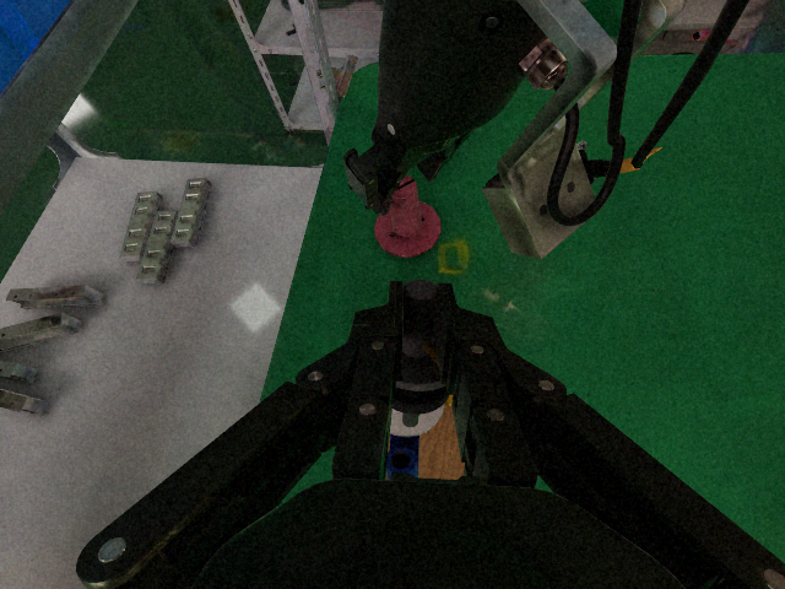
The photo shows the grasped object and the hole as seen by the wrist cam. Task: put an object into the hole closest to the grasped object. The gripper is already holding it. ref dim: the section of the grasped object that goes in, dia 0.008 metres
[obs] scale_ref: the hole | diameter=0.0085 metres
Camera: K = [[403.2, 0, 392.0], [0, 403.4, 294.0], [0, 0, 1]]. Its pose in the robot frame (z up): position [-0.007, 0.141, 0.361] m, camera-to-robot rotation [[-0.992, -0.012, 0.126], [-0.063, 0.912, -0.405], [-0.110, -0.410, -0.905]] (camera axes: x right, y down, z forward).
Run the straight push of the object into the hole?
No. Tilt the object's rear end 6° to the left and 4° toward the viewer, pivoting on its leading end. Shift the object 6.5 mm to the left. Then push it straight in.

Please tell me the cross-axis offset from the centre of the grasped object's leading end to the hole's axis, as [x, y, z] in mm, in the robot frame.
[6.4, 1.2, 0.6]

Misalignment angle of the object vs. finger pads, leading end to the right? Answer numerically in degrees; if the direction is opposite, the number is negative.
0

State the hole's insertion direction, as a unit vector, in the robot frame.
[0.00, 0.47, -0.88]

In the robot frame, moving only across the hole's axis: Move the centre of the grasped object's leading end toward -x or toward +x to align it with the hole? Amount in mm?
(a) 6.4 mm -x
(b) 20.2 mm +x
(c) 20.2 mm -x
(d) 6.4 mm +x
d

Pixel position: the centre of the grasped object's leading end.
(410,421)

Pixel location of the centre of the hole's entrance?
(400,460)

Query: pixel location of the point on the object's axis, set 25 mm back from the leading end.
(413,386)

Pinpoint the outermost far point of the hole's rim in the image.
(400,452)

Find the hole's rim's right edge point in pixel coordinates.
(408,459)

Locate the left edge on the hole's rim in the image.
(392,460)

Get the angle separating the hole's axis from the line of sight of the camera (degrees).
30

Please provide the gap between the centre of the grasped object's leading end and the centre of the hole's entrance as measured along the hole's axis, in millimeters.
33.1

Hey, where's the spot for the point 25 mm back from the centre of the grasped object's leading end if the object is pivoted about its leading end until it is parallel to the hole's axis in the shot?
(407,389)

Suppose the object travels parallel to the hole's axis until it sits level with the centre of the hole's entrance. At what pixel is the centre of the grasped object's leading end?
(412,458)
